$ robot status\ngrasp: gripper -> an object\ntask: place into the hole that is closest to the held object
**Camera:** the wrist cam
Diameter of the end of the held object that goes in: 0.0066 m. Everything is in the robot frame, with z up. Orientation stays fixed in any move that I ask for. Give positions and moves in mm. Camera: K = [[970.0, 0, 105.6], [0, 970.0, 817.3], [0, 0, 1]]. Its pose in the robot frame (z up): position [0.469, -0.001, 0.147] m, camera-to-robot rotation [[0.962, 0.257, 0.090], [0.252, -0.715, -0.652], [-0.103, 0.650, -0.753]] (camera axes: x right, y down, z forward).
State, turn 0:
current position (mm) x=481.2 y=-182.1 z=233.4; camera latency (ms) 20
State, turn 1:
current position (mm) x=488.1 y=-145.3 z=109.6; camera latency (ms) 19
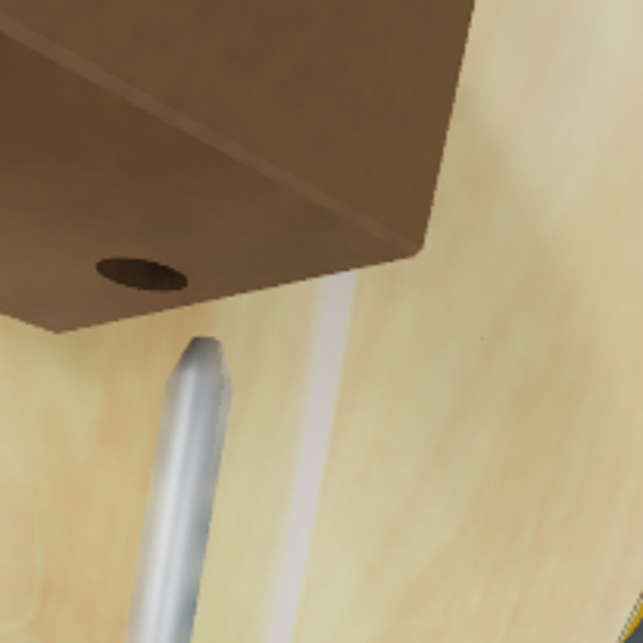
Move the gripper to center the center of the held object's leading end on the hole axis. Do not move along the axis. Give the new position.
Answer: x=481.1 y=-146.2 z=109.5
